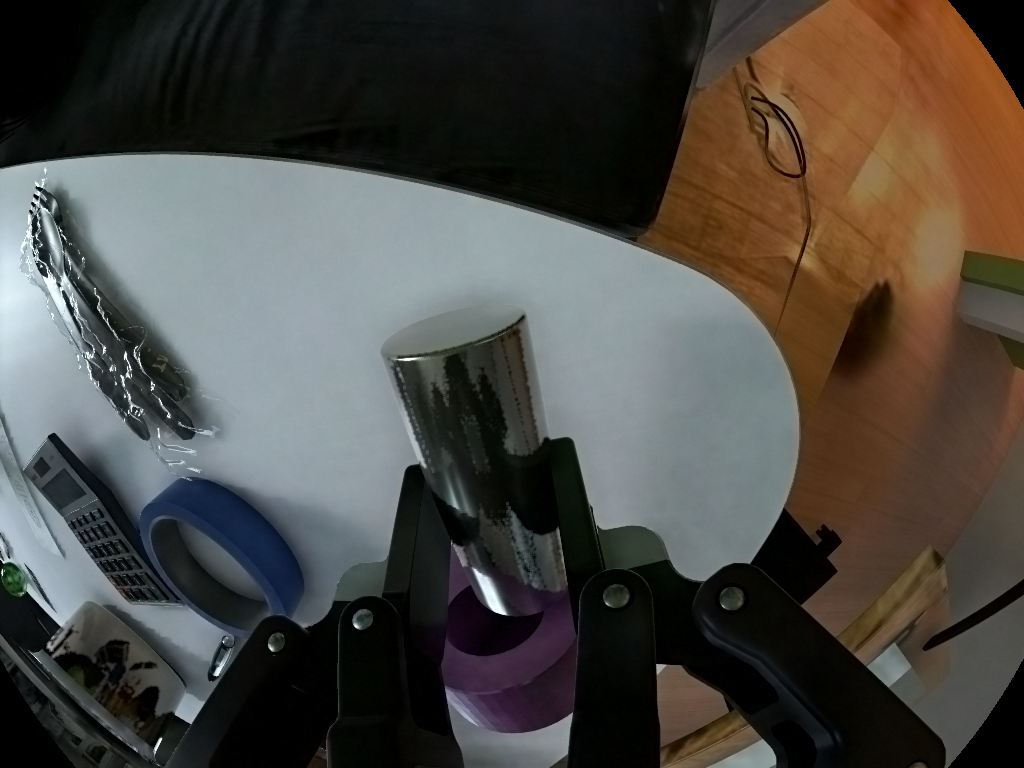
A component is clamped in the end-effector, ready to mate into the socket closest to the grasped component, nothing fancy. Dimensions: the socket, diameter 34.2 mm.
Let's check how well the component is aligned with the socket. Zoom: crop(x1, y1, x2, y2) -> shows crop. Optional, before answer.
crop(210, 160, 790, 740)
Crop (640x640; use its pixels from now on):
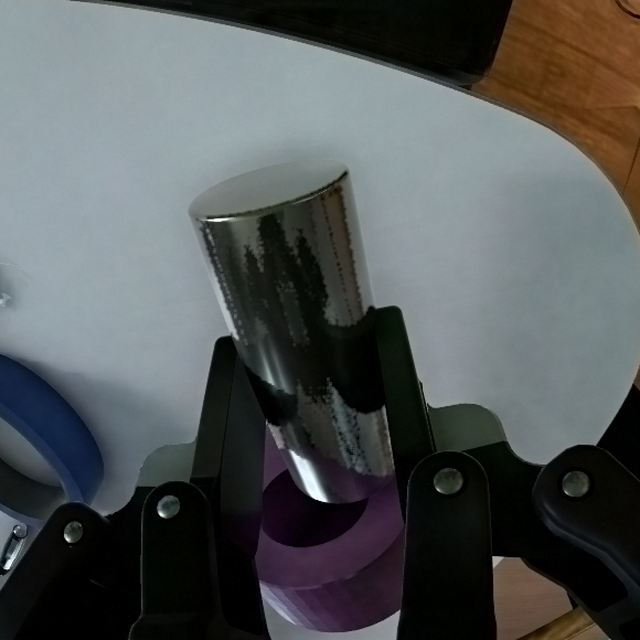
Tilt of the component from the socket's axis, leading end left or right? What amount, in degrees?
Left, 3°
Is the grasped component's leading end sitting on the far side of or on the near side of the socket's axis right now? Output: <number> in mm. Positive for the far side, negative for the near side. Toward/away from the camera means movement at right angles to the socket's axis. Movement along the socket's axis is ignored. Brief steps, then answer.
Leading end at x=345, y=458, socket at x=311, y=499
Gap along the axis ≈ 7.5 mm
Pushed straight in, it lands at x=351, y=474
Its miss has a component of 6.4 px to the far side
Scale that way ≈ 2.41 px/mm
Offset = 6.4 / 2.41 = 2.7 mm
=> +2.7
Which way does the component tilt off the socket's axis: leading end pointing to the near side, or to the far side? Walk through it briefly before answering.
If it were straight, the component would be seen about 46° from end-on
It's seen about 39° from end-on
Its rear end leans 46 - 39 = 7° to the near side, so its leading end points to the far side
=> Far side
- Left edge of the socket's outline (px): x=258, y=520
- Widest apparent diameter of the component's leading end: 112 px
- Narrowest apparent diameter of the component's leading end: 84 px
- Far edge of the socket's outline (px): x=297, y=463
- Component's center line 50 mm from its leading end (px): x=303, y=319
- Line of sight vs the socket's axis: 43°
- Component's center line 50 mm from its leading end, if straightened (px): x=285, y=312
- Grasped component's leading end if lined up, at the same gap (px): x=303, y=483
